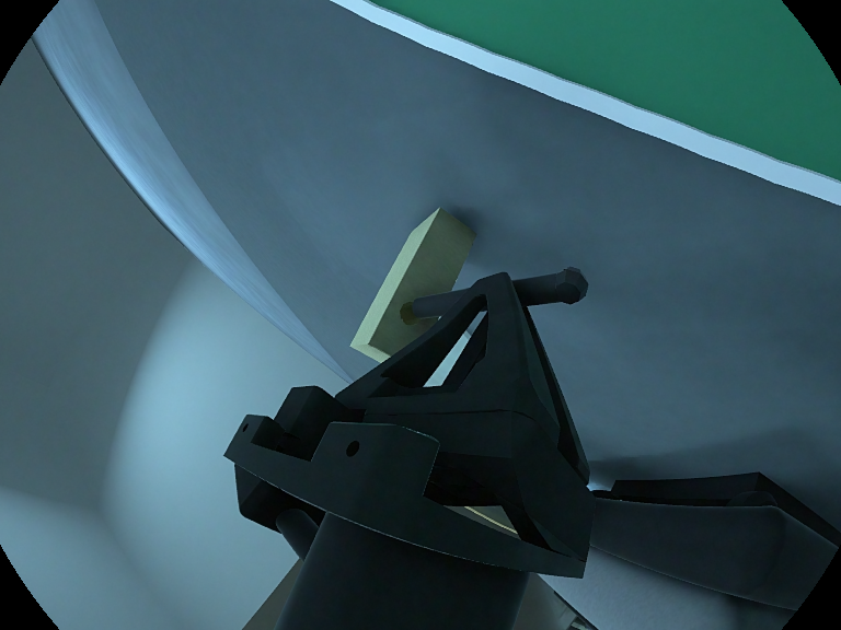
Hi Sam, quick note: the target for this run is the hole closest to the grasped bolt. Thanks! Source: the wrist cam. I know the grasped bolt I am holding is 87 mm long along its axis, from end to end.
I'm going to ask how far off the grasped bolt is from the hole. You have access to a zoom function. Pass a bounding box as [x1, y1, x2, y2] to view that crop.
[370, 250, 480, 360]
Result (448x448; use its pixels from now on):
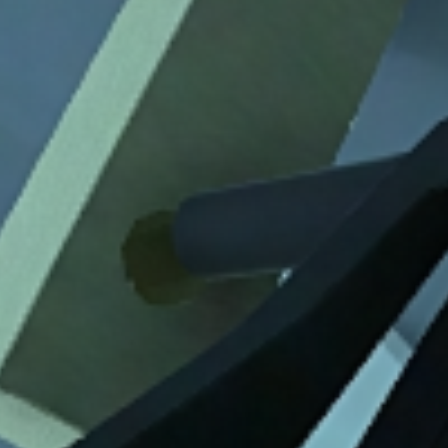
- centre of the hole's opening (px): (168, 259)
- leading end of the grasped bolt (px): (204, 236)
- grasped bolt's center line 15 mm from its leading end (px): (291, 222)
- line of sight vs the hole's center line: 23°
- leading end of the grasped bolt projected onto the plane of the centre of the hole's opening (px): (179, 244)
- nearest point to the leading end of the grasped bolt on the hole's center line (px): (193, 251)

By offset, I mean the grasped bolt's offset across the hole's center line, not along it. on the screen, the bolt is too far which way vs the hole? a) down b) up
b

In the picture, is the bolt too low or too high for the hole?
It's too high in the picture.

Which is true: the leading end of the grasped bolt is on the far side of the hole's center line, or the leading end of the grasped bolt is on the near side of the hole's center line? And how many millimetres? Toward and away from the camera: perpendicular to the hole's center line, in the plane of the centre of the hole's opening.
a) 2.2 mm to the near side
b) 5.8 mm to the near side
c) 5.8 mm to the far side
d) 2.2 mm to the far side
d

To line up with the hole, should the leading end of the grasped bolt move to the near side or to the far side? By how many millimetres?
2.2 mm to the near side

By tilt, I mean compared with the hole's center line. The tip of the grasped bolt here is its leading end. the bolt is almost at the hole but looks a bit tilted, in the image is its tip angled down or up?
its tip is angled up.

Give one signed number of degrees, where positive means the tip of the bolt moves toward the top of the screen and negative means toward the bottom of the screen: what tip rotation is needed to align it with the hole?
-6

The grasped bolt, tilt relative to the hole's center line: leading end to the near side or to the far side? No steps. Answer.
near side

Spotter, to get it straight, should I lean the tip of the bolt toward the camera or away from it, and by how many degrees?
Away from the camera, 18°
